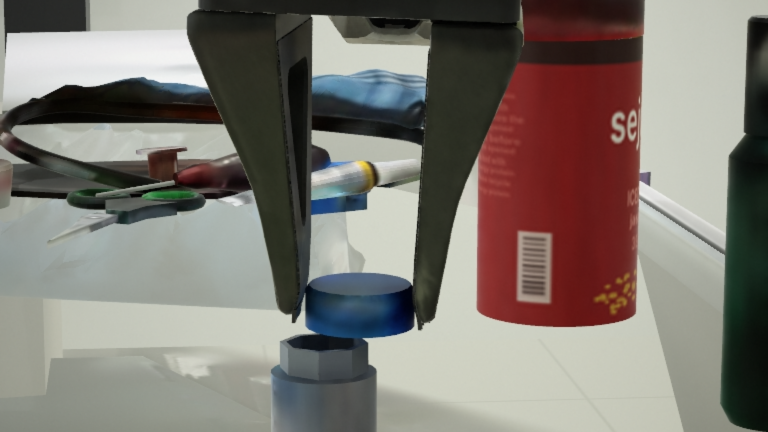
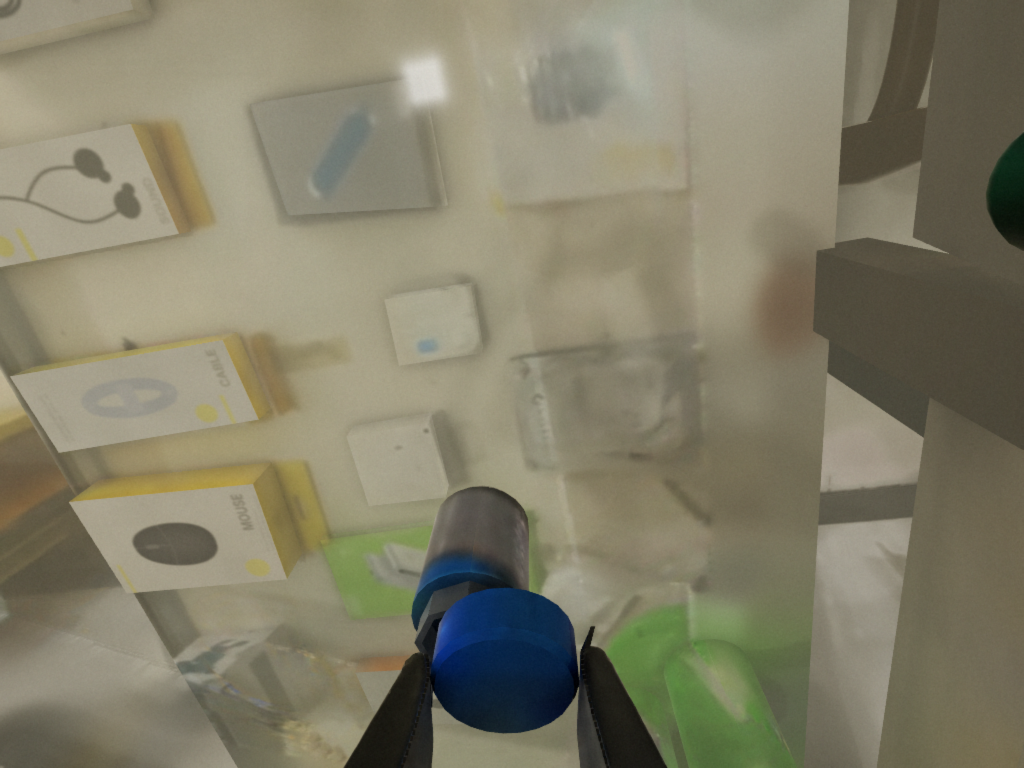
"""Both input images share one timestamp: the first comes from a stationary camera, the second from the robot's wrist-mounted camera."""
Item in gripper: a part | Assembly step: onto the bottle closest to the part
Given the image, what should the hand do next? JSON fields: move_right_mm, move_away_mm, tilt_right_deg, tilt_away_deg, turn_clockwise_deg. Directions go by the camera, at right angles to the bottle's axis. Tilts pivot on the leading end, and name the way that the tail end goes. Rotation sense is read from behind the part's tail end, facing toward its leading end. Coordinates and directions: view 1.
{"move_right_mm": -8.5, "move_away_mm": -4.7, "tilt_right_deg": 0, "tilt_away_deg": 1, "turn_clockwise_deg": 0}
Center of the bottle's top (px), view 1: (323, 341)
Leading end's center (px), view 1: (359, 324)
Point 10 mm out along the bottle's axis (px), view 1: (323, 299)
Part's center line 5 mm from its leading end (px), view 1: (359, 303)
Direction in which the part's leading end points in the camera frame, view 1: [-0.01, 0.98, 0.19]
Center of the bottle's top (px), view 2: (466, 645)
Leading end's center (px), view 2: (506, 639)
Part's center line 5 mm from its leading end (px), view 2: (505, 663)
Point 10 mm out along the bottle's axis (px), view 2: (460, 692)
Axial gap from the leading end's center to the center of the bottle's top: 3.1 mm
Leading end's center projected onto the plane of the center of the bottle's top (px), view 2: (506, 626)
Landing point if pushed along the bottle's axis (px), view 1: (359, 336)
